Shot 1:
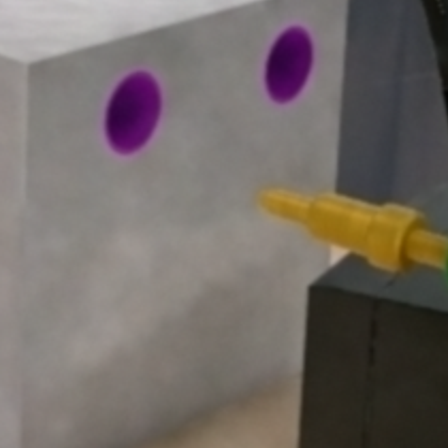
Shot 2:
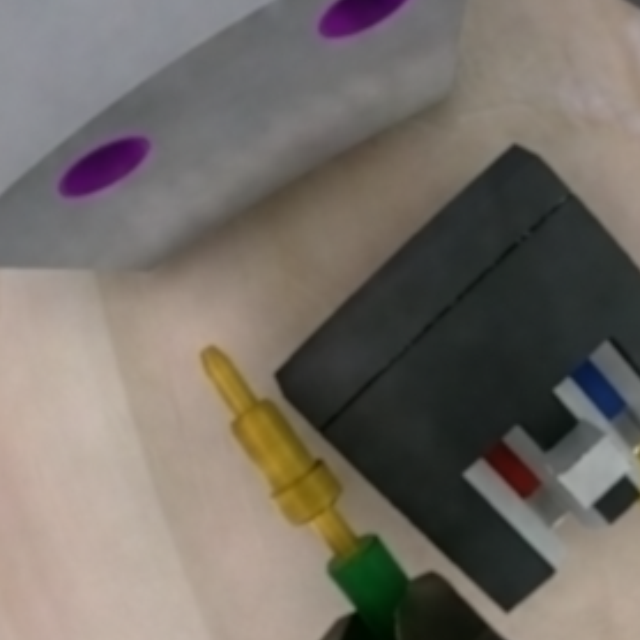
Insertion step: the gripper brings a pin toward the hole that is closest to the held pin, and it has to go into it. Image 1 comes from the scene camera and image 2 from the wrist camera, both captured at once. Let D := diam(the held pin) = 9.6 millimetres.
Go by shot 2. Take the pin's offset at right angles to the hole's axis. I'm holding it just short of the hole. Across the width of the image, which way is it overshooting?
To the right.

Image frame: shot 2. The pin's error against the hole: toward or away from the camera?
Away

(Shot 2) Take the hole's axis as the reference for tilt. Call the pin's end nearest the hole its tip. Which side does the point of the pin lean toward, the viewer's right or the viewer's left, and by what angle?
The viewer's left, 4°

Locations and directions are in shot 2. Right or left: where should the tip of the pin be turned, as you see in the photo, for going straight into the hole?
right

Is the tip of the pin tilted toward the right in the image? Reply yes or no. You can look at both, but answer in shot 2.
no
